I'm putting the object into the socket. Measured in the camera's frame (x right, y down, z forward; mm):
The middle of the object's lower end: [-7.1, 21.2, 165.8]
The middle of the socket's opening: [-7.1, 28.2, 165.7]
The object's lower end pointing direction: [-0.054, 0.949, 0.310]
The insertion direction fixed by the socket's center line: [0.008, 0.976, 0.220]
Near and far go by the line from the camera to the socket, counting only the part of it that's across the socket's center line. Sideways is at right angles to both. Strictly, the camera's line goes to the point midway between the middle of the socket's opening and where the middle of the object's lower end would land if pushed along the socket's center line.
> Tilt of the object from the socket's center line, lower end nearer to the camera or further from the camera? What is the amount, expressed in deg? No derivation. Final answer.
further, 5.5°
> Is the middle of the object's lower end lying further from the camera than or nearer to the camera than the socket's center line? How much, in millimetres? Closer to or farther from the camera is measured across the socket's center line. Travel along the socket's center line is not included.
further, 2 mm
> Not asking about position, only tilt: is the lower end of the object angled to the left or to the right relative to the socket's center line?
left
